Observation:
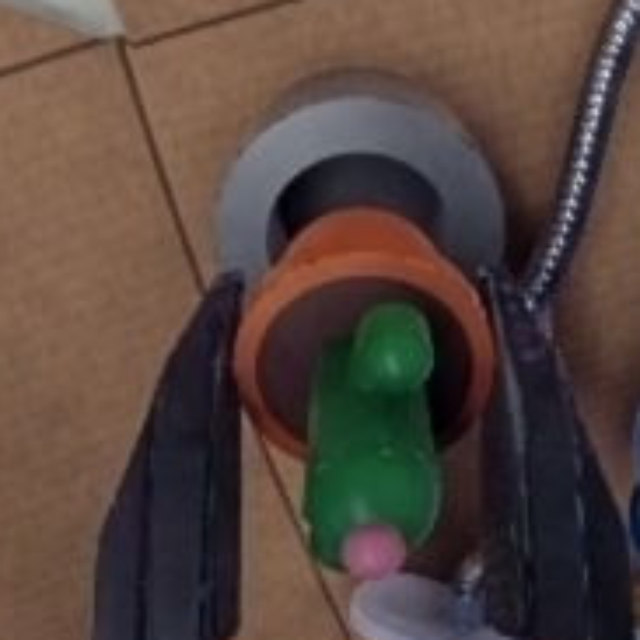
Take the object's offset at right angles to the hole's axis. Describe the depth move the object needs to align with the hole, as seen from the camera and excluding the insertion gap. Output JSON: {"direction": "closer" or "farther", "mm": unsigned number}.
{"direction": "farther", "mm": 2}
